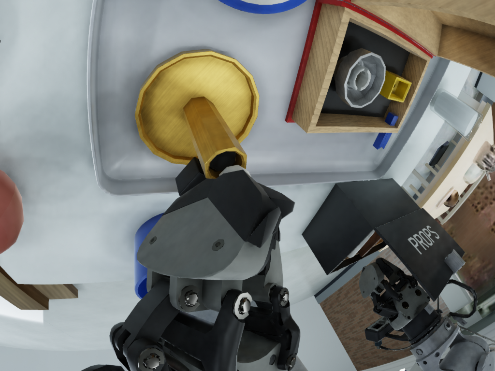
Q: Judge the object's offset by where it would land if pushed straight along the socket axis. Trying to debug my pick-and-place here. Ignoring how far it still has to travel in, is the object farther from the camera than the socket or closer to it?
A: Farther
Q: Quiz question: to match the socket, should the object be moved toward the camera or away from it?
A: Toward it
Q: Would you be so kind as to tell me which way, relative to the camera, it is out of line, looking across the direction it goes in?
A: Away from the camera
